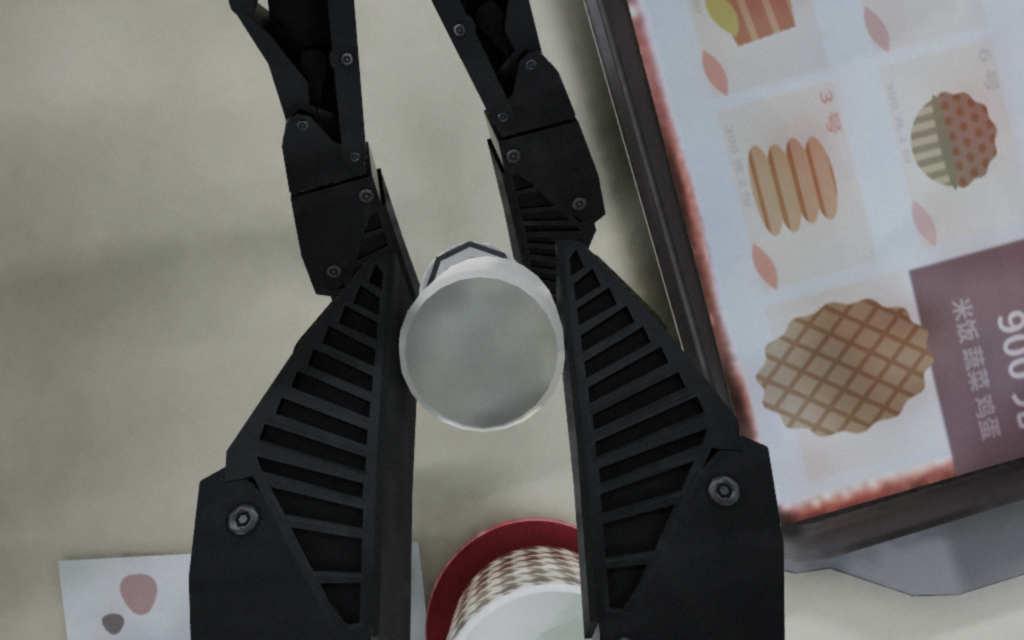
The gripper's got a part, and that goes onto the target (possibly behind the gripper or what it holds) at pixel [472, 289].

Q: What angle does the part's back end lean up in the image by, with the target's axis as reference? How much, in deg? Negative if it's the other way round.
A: -11

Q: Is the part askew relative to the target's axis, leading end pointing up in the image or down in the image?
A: up
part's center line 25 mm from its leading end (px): (481, 352)
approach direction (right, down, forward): [-0.04, 0.02, 1.00]
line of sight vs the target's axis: 3°
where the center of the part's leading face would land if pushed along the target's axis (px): (487, 328)
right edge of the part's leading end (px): (559, 327)
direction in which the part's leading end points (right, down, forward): [0.02, -0.17, 0.99]

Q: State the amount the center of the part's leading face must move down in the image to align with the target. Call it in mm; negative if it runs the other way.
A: -10

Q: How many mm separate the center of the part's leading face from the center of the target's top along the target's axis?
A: Can't tell exactly from nearly end-on: probably 18 to 37 mm. A look from the side would help.
